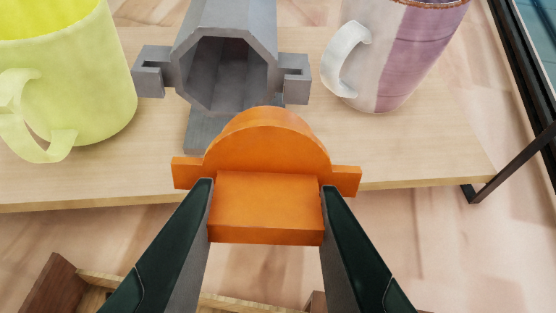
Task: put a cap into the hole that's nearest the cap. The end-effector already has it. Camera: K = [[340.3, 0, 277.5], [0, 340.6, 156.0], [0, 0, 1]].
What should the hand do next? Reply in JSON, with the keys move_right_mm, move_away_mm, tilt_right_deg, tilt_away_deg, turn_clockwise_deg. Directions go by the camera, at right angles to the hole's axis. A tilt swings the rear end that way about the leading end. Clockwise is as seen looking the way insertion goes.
{"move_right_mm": -20.6, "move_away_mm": -3.5, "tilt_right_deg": 2, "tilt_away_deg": 8, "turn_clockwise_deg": 0}
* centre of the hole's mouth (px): [225, 77]
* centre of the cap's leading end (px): [267, 144]
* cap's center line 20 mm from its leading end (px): [267, 177]
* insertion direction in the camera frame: [-0.02, -0.72, 0.70]
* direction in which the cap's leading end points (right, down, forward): [-0.01, -0.61, 0.79]
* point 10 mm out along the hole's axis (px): [223, 90]
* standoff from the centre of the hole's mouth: 0.039 m
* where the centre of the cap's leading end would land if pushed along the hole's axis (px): [268, 88]
